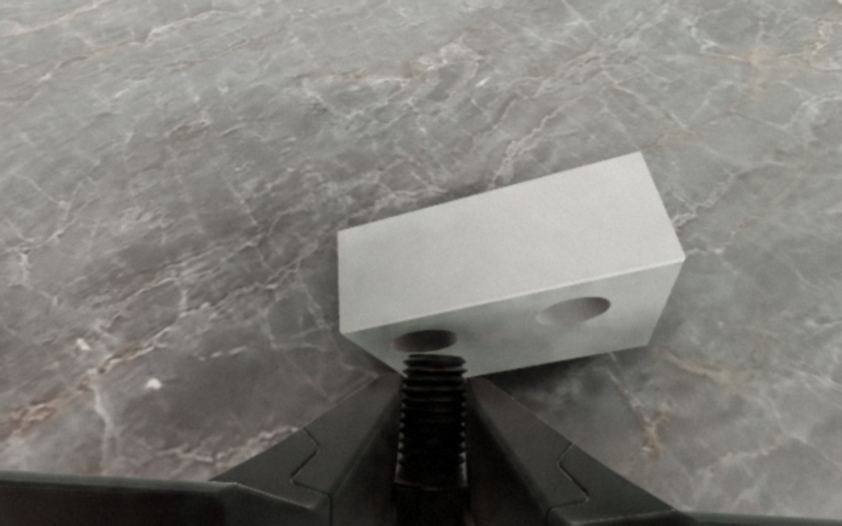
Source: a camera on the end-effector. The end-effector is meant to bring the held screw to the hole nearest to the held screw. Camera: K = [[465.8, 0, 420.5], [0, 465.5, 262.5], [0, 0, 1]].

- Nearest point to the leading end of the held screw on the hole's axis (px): [427, 363]
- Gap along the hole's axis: 5 mm
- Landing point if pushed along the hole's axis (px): [432, 333]
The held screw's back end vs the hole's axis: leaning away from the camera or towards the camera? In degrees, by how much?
Away, 13.1°
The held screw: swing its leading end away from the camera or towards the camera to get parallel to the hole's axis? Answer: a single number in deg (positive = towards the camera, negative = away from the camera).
-13.1
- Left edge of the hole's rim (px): [391, 345]
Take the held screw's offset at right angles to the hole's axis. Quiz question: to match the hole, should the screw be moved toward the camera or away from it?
Away from it
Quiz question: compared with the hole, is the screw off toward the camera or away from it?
Toward it
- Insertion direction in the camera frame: [-0.10, -0.88, 0.47]
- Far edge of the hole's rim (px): [426, 352]
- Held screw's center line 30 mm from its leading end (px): [428, 506]
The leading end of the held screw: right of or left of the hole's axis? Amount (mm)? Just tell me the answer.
Right, 2 mm
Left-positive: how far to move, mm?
2 mm
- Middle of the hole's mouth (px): [425, 341]
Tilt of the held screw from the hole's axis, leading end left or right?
Right
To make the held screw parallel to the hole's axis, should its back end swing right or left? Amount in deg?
Right, 9.6°
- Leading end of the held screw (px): [435, 355]
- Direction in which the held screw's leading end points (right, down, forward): [0.05, -0.97, 0.26]
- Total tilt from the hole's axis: 16.2°
